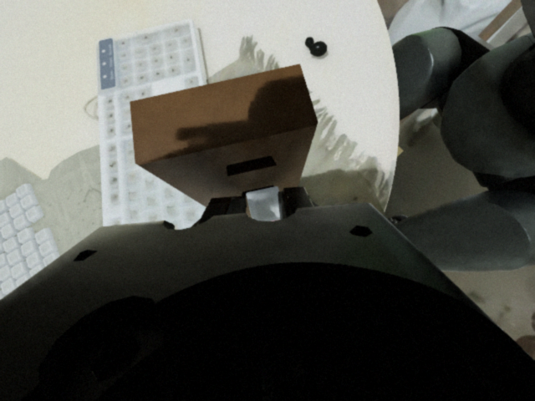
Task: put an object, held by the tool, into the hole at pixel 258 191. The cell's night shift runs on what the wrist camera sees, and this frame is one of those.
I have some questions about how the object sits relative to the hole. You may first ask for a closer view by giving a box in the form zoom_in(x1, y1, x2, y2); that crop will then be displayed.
zoom_in(220, 130, 320, 230)
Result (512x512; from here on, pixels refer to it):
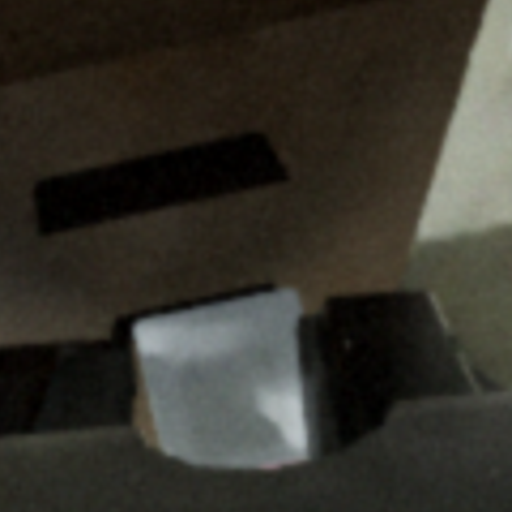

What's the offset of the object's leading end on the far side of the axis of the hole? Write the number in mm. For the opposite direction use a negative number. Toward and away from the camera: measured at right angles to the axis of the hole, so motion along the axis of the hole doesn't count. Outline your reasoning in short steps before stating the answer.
Leading end at x=214, y=309, hole at x=197, y=313
Gap along the axis ≈ 3.8 mm
Pushed straight in, it lands at x=205, y=270
Its miss has a component of 39.6 px closer to the camera
Scale that way ≈ 2.97 px/mm
Offset = 39.6 / 2.97 = 13.3 mm
=> -13.3

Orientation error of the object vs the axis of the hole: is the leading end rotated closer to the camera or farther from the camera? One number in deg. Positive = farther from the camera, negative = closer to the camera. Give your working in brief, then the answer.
If it were straight, the object would be seen about 74° from end-on
It's seen about 100° from end-on
Its back end leans 100 - 74 = 26° farther from the camera, so its leading end points closer to the camera
=> -26
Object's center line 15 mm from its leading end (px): x=247, y=461
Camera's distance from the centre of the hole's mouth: 11.9 cm
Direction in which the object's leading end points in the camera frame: [-0.21, -0.95, -0.21]
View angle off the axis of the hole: 74°
